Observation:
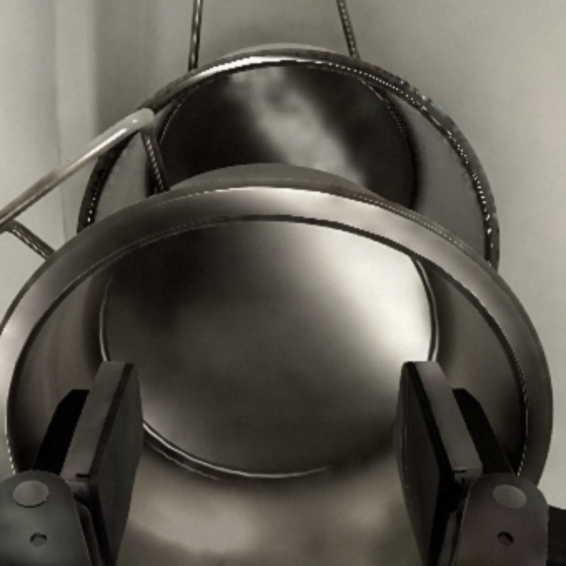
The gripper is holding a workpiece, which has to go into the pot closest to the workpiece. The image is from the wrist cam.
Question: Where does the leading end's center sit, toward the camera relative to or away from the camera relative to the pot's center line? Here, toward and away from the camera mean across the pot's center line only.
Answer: Away
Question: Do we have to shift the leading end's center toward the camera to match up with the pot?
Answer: Yes
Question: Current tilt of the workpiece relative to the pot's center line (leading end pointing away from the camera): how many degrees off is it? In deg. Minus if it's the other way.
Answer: 1
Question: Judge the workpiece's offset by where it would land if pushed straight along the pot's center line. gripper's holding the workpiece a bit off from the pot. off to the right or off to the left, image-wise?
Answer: to the left
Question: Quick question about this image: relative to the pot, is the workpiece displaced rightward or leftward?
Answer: It's displaced leftward.
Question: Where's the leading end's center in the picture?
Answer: (268, 344)
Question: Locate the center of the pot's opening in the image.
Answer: (288, 272)
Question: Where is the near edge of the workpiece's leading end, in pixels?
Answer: (261, 165)
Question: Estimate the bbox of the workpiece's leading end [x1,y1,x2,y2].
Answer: [90, 166, 446, 480]
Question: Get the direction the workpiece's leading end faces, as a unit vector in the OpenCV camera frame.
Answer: [-0.05, -0.43, 0.90]
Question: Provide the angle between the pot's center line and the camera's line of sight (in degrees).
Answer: 24 degrees
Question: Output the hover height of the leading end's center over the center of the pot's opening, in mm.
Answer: 2.8 mm
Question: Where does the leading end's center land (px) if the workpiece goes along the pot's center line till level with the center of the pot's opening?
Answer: (268, 337)
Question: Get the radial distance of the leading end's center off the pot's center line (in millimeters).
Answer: 17.2 mm
